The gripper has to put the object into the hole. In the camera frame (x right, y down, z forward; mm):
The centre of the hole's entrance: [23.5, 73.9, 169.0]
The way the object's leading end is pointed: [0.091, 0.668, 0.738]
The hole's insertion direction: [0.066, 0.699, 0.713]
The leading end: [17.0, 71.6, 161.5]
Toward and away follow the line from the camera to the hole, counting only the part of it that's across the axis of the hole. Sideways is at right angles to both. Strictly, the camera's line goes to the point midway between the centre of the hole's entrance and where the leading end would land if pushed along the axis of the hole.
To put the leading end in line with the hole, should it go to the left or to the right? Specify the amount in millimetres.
5.4 mm right
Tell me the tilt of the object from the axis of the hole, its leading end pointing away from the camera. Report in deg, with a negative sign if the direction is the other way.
2
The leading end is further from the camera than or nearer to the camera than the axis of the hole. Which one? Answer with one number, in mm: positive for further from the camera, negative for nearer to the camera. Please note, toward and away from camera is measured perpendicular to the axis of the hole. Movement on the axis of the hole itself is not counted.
-4.4
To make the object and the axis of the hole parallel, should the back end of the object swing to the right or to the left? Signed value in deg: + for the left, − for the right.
-1
